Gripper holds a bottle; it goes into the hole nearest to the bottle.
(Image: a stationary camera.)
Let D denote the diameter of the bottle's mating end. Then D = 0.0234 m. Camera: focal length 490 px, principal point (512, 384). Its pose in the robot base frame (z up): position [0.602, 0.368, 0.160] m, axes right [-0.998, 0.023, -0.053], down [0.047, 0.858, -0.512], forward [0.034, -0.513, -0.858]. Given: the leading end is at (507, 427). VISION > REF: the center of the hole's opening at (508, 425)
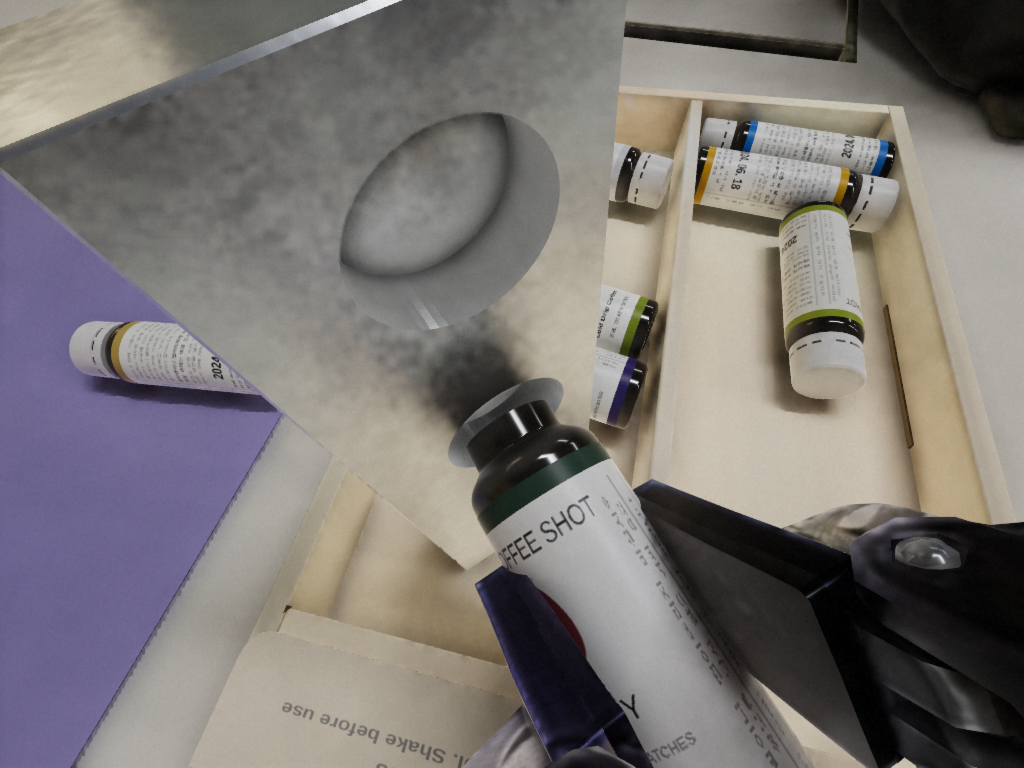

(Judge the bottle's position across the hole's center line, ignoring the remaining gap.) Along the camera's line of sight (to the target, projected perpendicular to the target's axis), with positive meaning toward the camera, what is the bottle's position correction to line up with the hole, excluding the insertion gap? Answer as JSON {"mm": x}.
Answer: {"mm": -3}
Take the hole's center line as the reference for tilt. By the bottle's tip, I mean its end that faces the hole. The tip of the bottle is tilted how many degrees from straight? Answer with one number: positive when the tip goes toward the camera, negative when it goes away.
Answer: +9°
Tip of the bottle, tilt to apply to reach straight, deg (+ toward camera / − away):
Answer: -9°
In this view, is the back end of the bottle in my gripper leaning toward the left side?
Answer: Yes
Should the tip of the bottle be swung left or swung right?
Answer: It should be swung left.
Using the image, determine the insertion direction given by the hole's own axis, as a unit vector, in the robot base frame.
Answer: [0.51, -0.86, 0.00]
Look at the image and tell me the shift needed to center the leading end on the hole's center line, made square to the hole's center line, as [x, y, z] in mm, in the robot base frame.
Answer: [-0.8, -0.5, -3.2]
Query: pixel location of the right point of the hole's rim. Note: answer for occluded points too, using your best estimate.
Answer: (562, 386)
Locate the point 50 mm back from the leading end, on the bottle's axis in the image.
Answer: (686, 725)
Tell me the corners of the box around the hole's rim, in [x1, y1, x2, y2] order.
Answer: [448, 377, 563, 467]
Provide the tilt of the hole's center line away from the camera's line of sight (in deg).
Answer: 66 deg
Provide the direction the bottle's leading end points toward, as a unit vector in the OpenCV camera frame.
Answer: [-0.50, -0.81, 0.31]
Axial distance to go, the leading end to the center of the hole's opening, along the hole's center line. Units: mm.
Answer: 2 mm
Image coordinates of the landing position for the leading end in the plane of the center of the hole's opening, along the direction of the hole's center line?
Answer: (502, 419)
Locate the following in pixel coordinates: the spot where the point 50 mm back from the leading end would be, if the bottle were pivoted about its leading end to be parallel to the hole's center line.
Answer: (717, 730)
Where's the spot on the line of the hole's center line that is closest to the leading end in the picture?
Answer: (513, 432)
